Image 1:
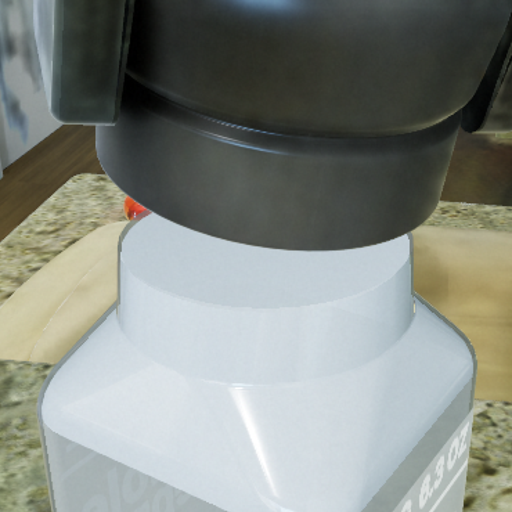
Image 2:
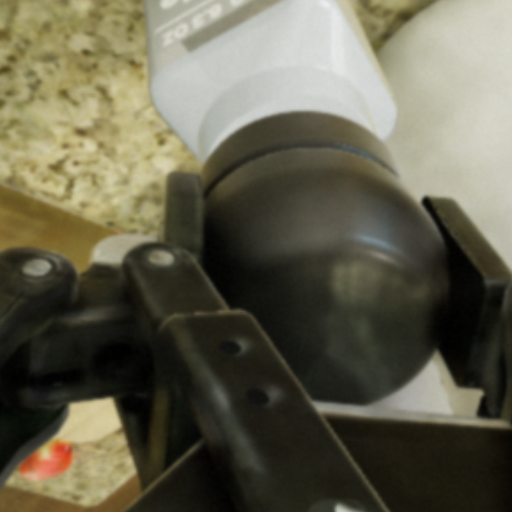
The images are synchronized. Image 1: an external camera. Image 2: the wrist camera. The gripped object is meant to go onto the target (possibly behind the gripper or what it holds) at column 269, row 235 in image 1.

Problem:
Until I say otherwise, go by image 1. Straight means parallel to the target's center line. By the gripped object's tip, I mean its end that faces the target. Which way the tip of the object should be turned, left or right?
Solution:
It should be turned to the right.
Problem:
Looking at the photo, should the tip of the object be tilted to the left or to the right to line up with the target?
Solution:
To the right.
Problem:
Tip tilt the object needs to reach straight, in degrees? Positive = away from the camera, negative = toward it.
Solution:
-6°
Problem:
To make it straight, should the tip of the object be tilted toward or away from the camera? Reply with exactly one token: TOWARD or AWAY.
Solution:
TOWARD
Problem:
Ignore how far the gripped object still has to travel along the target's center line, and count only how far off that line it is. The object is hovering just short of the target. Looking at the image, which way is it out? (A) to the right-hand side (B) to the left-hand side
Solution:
A
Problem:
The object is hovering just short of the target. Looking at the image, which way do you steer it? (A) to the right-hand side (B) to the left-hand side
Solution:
B
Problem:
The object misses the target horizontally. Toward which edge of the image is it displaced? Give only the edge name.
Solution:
right
